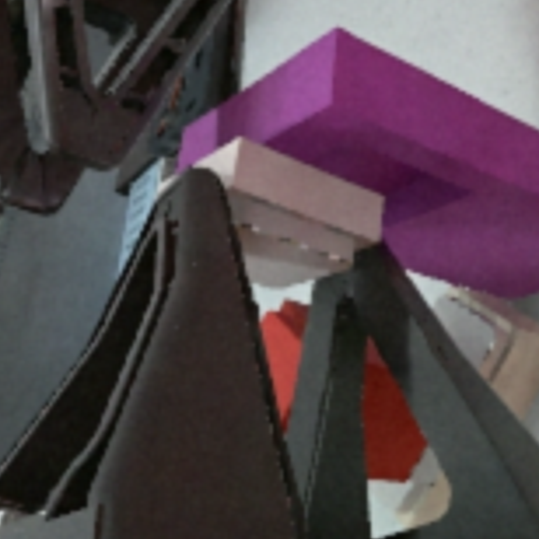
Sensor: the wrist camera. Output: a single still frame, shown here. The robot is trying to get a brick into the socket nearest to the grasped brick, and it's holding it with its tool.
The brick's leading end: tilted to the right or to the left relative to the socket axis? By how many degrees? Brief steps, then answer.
Leading end at (267, 191)
10 mm back along its center line: (259, 239)
If it were straight, that would be at (260, 239)
The difference has a component of 1.5 px to the left
At about 5.4 px/mm, that's 1.5 / 5.4 = 0.3 mm
Its tail end leans asin(0.3 / 10) = 2° that way, so its leading end points to the right
So: right, 2 degrees
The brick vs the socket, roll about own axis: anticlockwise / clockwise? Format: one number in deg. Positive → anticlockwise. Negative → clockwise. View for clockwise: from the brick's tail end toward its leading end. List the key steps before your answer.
Across its leading end, its midline runs from (195, 162) to (332, 217)
Matched to the socket, that would run from (196, 161) to (331, 217)
So it's rolled about 1° anticlockwise
So: 1
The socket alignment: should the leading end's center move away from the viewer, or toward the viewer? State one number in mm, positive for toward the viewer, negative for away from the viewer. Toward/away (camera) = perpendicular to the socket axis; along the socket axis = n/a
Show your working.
Leading end at (267, 191), socket at (360, 193)
Gap along the axis ≈ 4.7 mm
Pushed straight in, it lands at (270, 170)
Its miss has a component of 15.3 px toward the viewer
Scale that way ≈ 2.07 px/mm
Offset = 15.3 / 2.07 = 7.4 mm
So: -7.4
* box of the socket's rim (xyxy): [247, 139, 476, 234]
